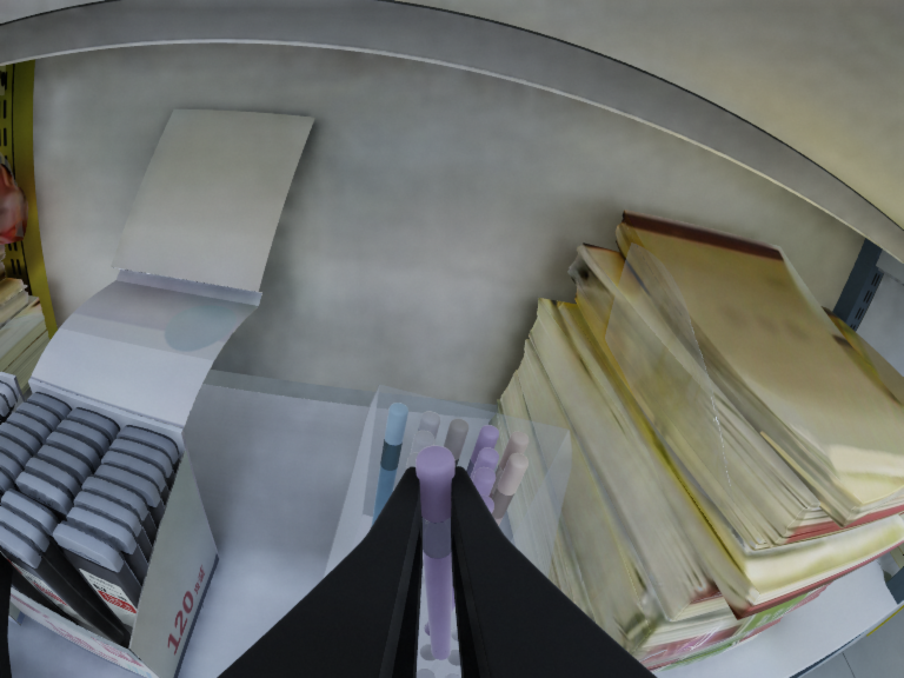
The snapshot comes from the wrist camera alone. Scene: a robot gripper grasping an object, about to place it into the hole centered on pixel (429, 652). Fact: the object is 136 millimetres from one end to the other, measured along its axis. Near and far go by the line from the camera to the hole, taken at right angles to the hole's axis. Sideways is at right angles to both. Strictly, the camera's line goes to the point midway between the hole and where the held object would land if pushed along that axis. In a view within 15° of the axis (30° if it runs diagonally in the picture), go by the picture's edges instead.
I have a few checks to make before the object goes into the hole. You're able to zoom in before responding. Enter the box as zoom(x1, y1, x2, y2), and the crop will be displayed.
zoom(380, 558, 500, 678)
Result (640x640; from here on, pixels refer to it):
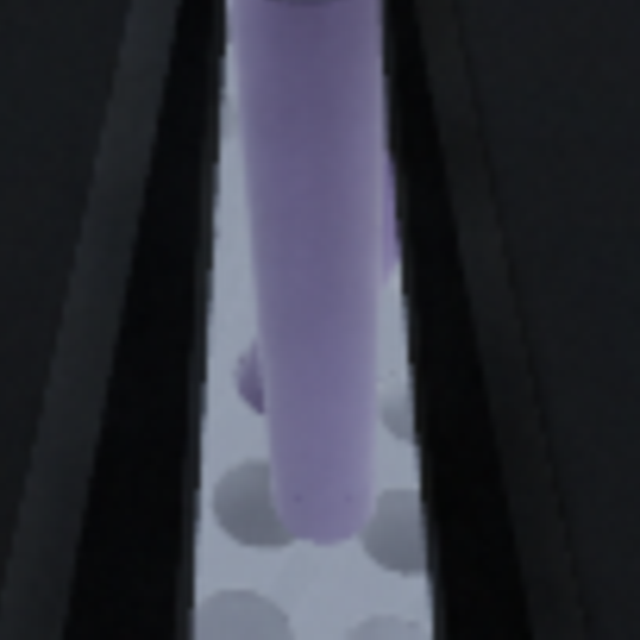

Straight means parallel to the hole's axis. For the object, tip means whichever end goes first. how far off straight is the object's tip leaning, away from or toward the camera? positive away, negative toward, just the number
+6.2°

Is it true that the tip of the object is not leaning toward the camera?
Yes

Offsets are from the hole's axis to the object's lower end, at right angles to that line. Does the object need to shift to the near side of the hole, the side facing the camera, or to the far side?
far

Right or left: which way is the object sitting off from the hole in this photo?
right

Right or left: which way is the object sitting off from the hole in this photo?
right

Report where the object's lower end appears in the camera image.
(324, 504)

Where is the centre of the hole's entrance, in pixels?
(263, 503)

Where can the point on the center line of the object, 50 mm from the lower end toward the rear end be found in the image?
(317, 288)

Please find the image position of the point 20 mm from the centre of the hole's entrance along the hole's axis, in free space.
(303, 432)

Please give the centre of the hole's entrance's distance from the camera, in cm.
23.8 cm

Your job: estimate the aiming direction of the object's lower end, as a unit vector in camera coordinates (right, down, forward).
[-0.01, 0.85, 0.53]

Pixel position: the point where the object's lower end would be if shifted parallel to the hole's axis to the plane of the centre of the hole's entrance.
(286, 563)

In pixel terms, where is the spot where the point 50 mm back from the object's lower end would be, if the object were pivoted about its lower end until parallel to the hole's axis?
(462, 280)

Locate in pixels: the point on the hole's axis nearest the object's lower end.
(299, 440)
